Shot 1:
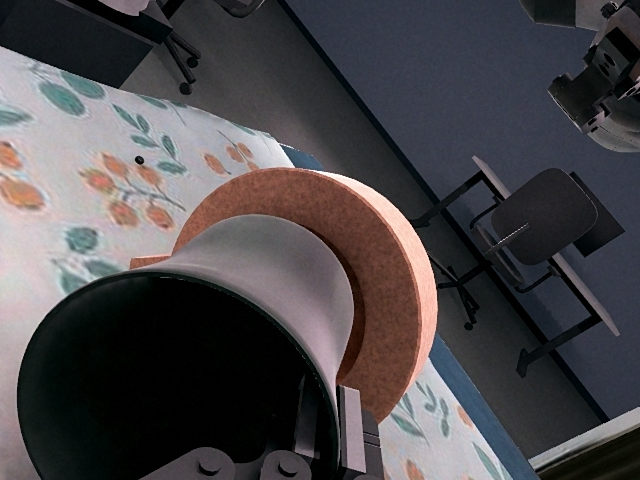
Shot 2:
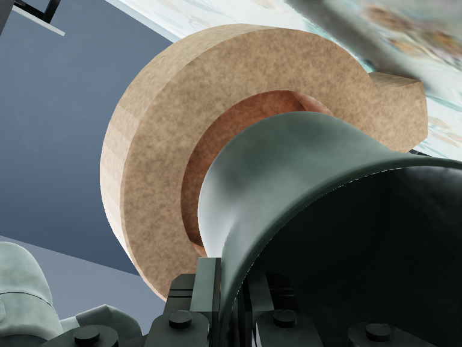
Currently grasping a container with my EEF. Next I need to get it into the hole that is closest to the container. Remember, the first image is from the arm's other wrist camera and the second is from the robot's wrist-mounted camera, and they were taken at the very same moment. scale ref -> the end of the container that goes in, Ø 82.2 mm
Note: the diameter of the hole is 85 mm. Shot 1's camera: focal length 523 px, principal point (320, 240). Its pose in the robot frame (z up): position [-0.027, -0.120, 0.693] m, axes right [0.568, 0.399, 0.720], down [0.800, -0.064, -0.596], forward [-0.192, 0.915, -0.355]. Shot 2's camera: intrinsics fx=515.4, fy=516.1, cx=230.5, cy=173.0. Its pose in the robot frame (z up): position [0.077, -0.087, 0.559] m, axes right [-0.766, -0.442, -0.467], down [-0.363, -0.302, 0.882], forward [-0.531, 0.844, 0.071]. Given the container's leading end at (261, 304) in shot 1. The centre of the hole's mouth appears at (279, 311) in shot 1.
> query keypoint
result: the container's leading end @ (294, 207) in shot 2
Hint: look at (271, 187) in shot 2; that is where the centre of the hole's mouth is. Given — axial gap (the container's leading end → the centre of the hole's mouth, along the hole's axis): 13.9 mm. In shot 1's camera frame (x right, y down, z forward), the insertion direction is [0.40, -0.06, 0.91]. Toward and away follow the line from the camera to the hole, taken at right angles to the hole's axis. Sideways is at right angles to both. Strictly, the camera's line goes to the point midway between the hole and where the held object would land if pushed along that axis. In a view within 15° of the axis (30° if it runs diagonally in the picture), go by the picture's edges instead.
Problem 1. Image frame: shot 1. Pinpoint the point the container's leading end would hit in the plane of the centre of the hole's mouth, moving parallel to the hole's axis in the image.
(276, 299)
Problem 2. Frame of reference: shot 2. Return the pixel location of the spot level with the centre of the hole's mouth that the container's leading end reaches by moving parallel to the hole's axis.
(277, 196)
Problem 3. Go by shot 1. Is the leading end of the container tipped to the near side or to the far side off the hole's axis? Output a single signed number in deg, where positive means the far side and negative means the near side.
10
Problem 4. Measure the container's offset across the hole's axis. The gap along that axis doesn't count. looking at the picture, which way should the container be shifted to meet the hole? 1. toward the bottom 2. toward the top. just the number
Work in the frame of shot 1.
1
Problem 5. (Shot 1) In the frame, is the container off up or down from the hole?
up
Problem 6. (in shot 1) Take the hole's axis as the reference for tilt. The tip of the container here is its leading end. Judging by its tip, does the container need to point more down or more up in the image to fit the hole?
down
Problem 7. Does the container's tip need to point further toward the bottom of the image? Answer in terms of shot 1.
Yes
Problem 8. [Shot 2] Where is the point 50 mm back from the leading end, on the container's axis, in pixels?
(335, 258)
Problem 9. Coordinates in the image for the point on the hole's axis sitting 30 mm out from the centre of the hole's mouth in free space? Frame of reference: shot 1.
(245, 325)
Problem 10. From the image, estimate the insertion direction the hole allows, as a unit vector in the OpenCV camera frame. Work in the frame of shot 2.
[-0.44, -0.30, 0.84]
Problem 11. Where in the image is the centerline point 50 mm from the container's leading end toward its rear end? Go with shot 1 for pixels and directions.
(225, 355)
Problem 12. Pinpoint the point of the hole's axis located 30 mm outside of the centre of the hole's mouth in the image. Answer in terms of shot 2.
(310, 212)
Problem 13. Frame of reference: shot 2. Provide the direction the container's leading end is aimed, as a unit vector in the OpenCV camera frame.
[-0.15, -0.27, 0.95]
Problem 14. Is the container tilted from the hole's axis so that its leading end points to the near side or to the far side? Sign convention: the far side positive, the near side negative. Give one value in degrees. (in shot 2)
16
